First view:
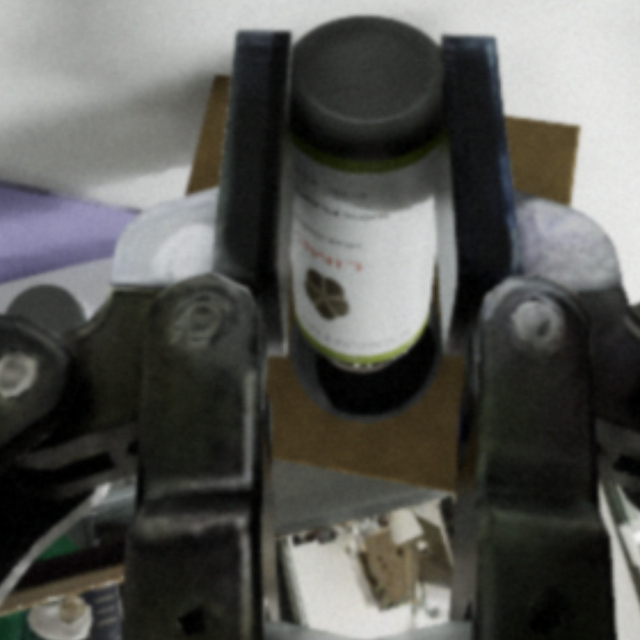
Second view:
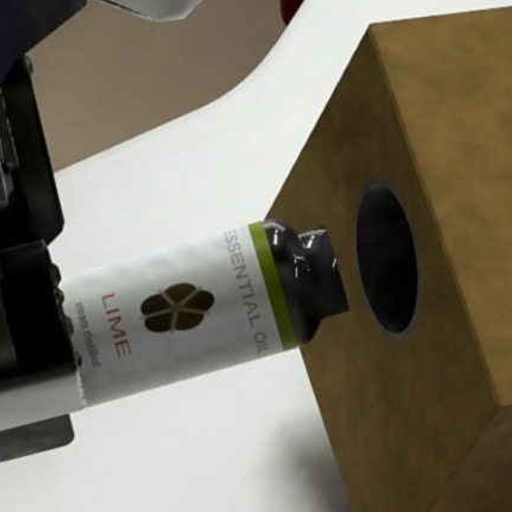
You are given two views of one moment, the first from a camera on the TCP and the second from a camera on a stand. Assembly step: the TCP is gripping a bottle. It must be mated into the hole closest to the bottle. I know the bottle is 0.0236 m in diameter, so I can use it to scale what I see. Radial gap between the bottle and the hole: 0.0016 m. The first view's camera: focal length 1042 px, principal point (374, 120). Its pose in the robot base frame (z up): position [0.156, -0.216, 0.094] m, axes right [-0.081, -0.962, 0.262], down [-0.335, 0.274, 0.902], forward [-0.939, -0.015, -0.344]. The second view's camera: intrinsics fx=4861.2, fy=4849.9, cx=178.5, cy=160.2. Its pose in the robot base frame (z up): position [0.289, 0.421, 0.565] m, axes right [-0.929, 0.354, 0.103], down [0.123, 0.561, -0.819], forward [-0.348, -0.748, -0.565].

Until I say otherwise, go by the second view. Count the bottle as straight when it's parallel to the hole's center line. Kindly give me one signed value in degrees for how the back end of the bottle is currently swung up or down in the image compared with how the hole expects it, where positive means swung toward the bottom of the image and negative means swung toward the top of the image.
+8°
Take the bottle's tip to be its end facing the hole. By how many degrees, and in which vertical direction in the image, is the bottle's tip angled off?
8° up
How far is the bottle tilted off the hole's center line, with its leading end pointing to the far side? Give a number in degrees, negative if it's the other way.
-21
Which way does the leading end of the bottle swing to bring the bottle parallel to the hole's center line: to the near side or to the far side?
far side
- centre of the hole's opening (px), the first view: (365, 343)
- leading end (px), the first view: (361, 332)
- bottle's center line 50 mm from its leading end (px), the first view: (364, 164)
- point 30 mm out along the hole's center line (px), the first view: (349, 318)
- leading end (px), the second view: (337, 267)
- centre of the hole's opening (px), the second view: (386, 259)
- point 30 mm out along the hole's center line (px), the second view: (231, 281)
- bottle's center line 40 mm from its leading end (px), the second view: (121, 329)
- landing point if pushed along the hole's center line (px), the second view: (385, 261)
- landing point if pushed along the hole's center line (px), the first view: (366, 339)
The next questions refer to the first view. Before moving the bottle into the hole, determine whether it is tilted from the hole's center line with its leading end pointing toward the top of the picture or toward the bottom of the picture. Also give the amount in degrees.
down, 21°
